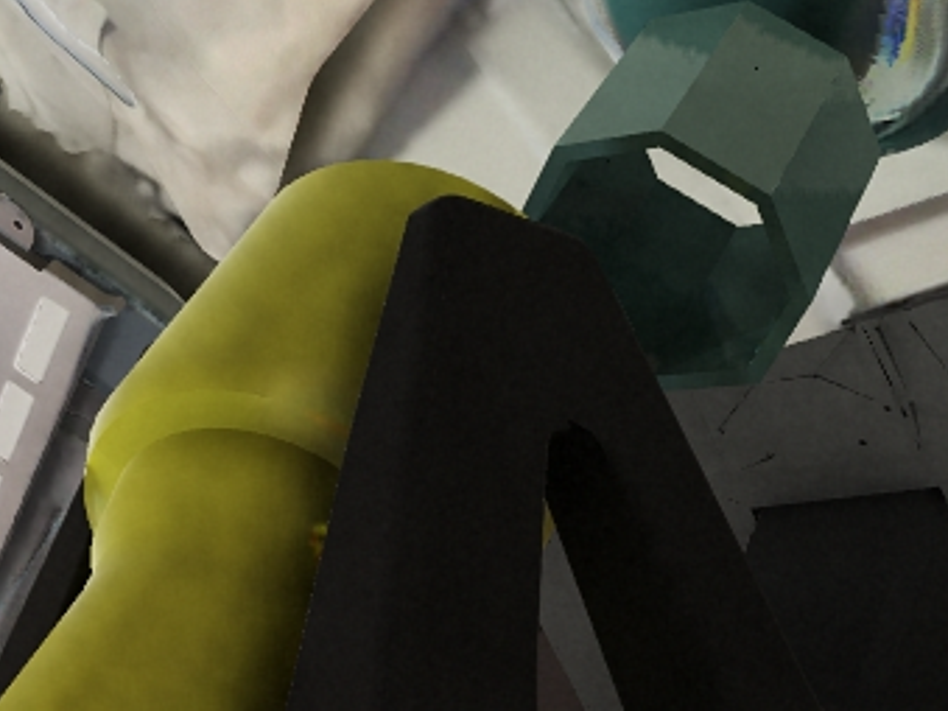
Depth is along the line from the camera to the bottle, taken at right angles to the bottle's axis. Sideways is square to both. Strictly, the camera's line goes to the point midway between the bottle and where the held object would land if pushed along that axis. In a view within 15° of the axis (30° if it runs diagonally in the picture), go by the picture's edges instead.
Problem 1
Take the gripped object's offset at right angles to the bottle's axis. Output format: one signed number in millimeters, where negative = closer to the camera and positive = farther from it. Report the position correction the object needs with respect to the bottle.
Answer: -5.6
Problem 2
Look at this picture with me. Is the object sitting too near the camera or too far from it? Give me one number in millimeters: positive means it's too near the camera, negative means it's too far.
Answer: -5.6 mm
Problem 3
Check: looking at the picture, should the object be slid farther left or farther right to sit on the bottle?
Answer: Farther right
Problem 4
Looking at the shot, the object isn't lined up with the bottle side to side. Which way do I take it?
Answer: Right
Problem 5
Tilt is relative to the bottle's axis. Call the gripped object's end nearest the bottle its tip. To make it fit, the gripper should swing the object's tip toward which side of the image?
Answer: Right
